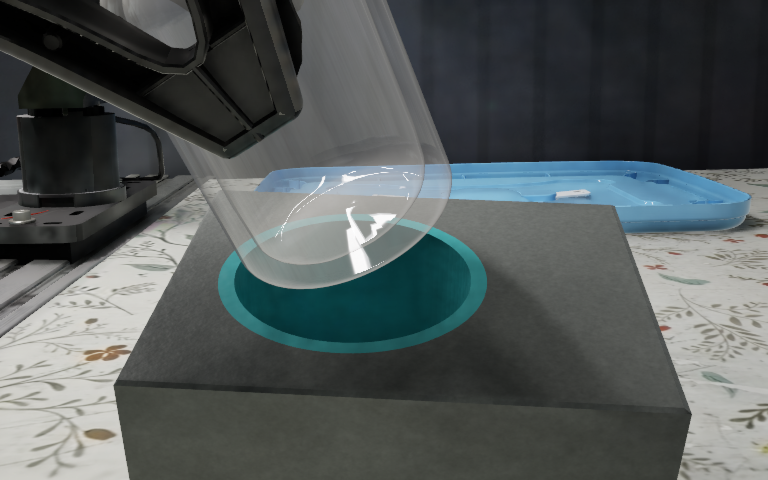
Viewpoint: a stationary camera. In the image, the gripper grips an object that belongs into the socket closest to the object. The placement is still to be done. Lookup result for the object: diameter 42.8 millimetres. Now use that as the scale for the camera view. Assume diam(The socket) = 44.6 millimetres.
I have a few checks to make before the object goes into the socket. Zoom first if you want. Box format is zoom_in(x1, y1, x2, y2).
zoom_in(130, 60, 520, 450)
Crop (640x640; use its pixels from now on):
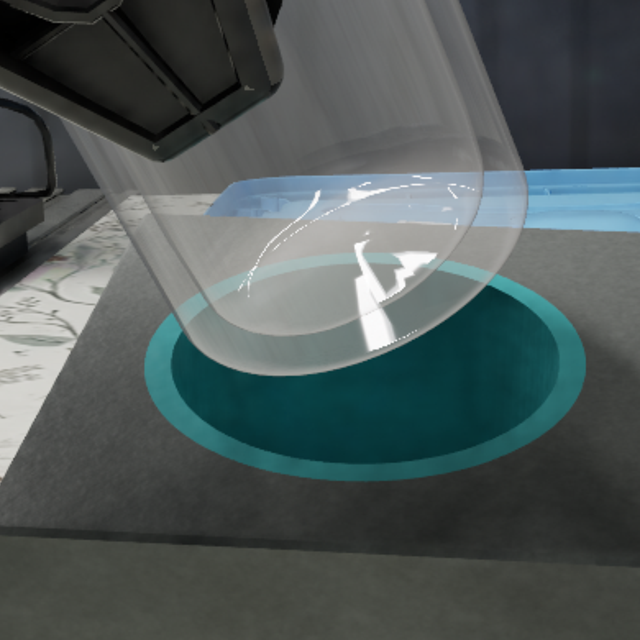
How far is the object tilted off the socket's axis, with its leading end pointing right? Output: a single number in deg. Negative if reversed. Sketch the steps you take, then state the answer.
Leading end at (364, 270)
20 mm back along its center line: (294, 125)
If it were straight, that would be at (362, 107)
The difference has a component of 68.2 px left
At about 9.22 px/mm, that's 68.2 / 9.22 = 7.4 mm
Its tail end leans asin(7.4 / 20) = 22° that way, so its leading end points right
Answer: 22
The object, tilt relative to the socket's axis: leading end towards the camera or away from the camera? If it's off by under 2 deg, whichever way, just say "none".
Away
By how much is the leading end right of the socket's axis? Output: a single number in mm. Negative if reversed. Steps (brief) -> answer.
Leading end at (364, 270), socket at (366, 351)
Gap along the axis ≈ 8.1 mm
Pushed straight in, it lands at (364, 331)
Its miss has a component of 1.5 px left
Scale that way ≈ 8.56 px/mm
Offset = 1.5 / 8.56 = 0.2 mm
Answer: -0.2
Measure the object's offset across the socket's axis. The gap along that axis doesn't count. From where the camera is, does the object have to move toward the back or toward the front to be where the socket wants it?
front
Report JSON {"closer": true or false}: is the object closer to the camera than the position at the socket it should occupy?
{"closer": false}
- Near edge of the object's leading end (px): (370, 371)
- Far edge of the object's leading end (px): (359, 188)
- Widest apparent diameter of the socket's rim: 388 px
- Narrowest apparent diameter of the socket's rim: 200 px
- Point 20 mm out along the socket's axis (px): (365, 194)
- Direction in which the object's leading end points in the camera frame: [0.36, 0.78, 0.52]
